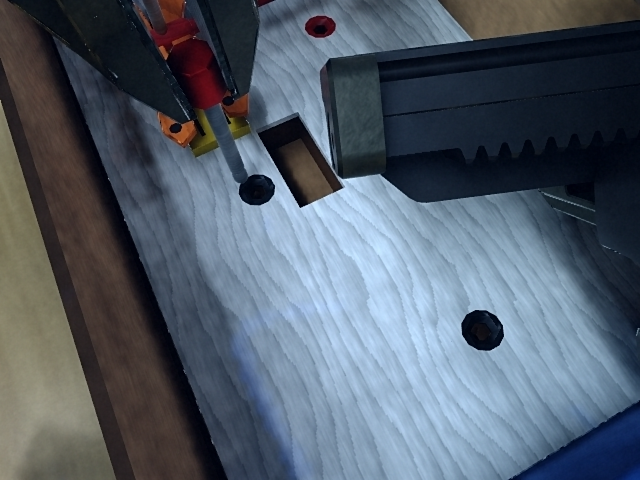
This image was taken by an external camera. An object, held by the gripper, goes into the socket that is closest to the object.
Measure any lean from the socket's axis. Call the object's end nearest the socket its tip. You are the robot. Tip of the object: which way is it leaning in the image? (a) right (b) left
a
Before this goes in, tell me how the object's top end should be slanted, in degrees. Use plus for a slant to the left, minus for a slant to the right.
-3°
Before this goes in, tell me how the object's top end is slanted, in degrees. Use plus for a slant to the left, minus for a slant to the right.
+3°
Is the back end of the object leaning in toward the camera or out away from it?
toward
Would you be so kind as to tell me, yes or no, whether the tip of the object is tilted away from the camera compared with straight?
Yes
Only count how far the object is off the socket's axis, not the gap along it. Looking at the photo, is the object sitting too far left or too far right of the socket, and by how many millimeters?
Too far left, 3.1 mm
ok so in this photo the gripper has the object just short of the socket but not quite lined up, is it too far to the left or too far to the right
too far to the left
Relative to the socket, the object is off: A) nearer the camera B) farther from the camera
B
